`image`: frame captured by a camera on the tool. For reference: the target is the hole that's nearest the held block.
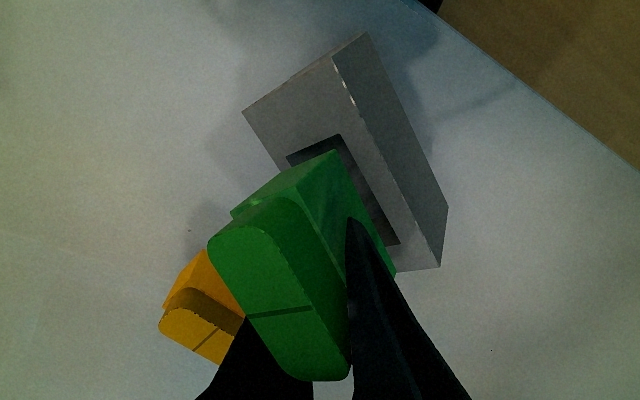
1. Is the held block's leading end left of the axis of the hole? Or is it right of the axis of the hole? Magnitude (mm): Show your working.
Leading end at (338, 222), hole at (343, 200)
Gap along the axis ≈ 14.9 mm
Pushed straight in, it lands at (348, 203)
Its miss has a component of 4.8 px right
Scale that way ≈ 2.08 px/mm
Offset = 4.8 / 2.08 = 2.3 mm
Answer: right, 2.3 mm

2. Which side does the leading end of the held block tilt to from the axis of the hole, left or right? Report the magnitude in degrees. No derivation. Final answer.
right, 3 degrees

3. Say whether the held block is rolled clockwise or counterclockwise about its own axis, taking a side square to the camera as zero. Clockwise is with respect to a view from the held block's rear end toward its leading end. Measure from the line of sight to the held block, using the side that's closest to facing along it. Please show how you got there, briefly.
Across its leading end, its midline runs from (305, 161) to (367, 277)
Square to the camera, that would run from (281, 184) to (396, 261)
So it's rolled about 34° clockwise
Answer: clockwise

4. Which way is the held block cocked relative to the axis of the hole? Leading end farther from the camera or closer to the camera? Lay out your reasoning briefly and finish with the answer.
If it were straight, the held block would be seen about 44° from end-on
It's seen about 36° from end-on
Its rear end leans 44 - 36 = 8° closer to the camera, so its leading end points farther from the camera
Answer: farther

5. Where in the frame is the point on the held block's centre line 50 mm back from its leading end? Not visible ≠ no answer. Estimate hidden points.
(287, 297)

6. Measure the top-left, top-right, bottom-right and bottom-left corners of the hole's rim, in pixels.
(284, 156), (339, 132), (401, 244), (347, 253)

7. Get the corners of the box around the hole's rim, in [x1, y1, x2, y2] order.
[284, 132, 401, 253]

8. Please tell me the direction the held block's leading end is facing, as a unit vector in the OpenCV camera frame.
[0.37, -0.43, 0.82]

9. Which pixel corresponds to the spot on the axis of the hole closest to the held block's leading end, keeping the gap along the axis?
(333, 219)

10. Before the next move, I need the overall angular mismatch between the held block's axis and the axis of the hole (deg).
9 degrees
